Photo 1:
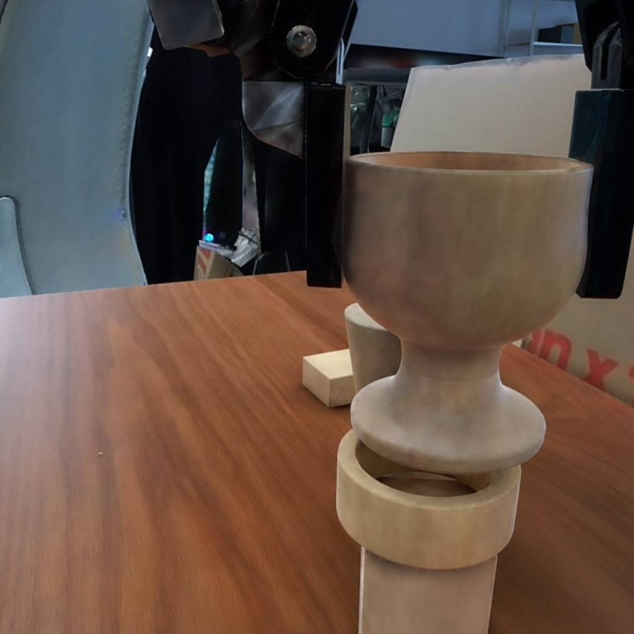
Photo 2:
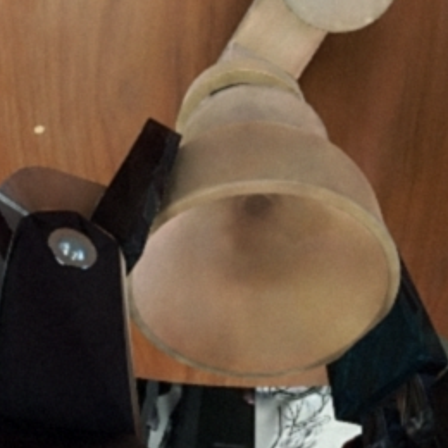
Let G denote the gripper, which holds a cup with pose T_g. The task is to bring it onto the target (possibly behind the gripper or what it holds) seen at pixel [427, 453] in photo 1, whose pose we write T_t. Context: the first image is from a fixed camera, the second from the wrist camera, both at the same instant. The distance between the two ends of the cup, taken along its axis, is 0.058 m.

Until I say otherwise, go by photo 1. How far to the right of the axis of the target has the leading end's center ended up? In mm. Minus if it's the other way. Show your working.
Leading end at (444, 426), target at (427, 453)
Gap along the axis ≈ 7.3 mm
Pushed straight on, it lands at (442, 455)
Its miss has a component of 14.6 px to the right
Scale that way ≈ 4.54 px/mm
Offset = 14.6 / 4.54 = 3.2 mm
Final answer: 3.2
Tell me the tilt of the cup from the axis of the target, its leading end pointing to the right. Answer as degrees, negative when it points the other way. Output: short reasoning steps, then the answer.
Leading end at (444, 426)
50 mm back along its center line: (461, 198)
If it were straight, that would be at (464, 198)
The difference has a component of 2.4 px to the left
At about 5.21 px/mm, that's 2.4 / 5.21 = 0.5 mm
Its rear end leans asin(0.5 / 50) = 1° that way, so its leading end points to the right
Final answer: 1
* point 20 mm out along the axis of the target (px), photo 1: (434, 372)
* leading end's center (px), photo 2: (253, 153)
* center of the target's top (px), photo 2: (244, 137)
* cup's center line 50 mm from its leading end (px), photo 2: (259, 272)
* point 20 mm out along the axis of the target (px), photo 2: (244, 169)
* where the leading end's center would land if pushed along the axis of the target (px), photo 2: (253, 142)
